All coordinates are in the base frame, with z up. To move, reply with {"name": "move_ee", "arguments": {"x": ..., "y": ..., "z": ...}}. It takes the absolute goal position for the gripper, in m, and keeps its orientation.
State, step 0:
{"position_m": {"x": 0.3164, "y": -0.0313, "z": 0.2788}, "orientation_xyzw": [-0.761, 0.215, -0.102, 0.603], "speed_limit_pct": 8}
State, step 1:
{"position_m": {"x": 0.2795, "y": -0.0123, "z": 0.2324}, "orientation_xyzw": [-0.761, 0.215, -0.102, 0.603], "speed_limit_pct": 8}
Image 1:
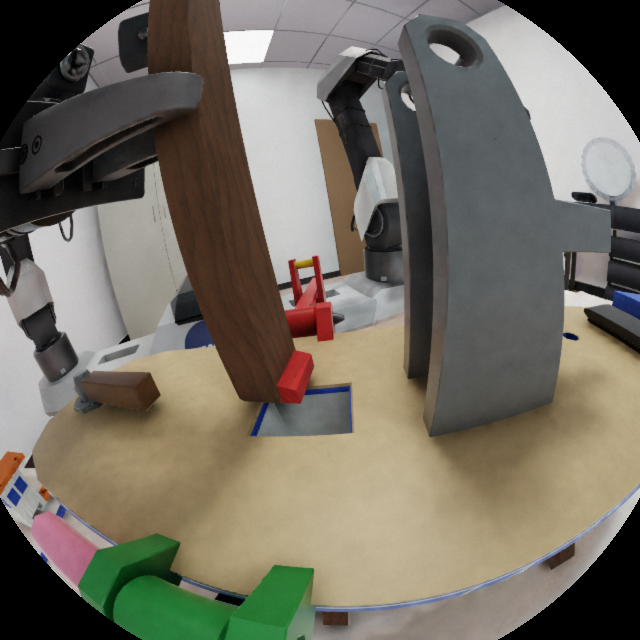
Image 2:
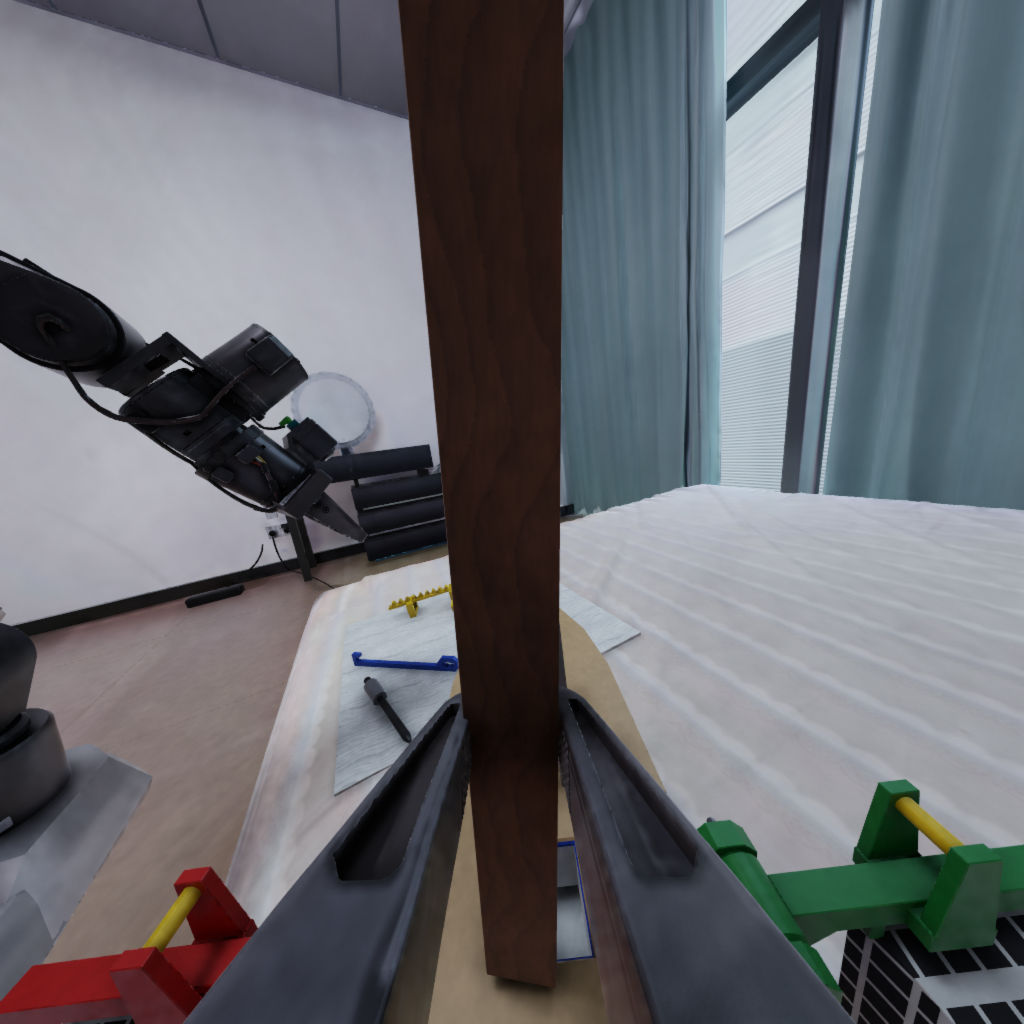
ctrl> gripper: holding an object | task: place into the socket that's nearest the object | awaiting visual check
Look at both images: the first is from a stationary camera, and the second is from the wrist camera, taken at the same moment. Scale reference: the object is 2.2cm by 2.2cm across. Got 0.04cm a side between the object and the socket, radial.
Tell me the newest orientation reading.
[-0.761, 0.215, -0.102, 0.603]
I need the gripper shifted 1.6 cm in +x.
{"name": "move_ee", "arguments": {"x": 0.2955, "y": -0.0123, "z": 0.2324}}
